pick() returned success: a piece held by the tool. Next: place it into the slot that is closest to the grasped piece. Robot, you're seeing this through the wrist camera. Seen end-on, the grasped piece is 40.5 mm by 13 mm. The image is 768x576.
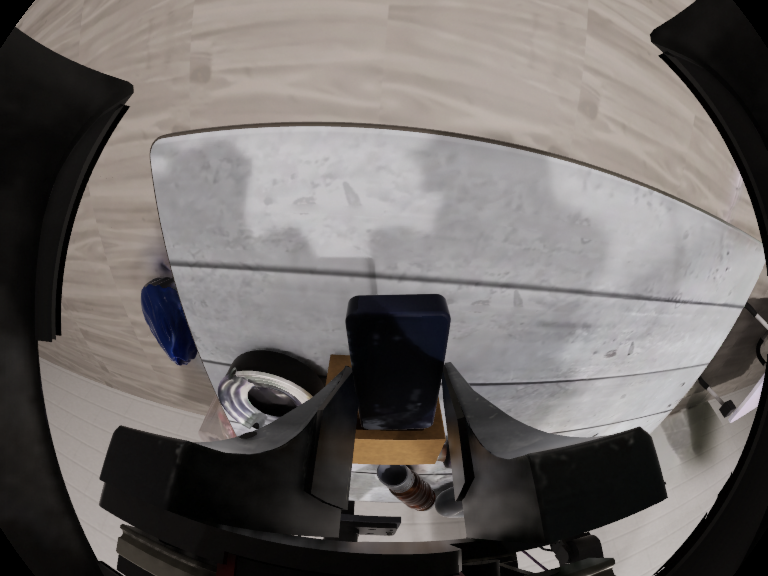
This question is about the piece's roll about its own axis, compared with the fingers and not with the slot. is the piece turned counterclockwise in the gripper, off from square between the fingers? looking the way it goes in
yes
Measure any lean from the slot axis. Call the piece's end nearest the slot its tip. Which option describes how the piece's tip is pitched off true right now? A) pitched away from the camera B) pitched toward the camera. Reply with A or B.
A
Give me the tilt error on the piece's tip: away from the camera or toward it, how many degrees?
Away from the camera, 4°
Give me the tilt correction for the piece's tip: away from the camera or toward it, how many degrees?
Toward the camera, 4°
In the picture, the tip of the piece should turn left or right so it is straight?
left
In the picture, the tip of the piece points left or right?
right
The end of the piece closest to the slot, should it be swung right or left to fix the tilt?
It should be swung left.
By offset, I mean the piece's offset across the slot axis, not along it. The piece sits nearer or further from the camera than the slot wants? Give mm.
Nearer, 2.0 mm.
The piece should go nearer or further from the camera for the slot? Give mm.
Further, 2.0 mm.
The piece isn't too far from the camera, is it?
No, it isn't.
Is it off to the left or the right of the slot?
right
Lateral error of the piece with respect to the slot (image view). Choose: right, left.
Right
